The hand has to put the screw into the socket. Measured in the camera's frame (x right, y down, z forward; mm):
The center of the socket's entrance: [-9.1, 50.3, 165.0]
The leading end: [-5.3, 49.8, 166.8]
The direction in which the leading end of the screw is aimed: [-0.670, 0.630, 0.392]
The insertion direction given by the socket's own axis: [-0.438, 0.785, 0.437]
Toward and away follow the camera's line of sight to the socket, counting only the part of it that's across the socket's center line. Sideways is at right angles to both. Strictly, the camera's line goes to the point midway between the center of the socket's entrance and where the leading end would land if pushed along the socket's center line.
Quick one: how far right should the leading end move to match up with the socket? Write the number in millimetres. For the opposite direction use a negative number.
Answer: -2.7
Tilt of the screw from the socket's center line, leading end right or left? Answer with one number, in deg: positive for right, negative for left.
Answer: -15.7
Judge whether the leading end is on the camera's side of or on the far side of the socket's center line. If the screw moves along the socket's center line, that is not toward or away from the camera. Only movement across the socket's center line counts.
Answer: Far side
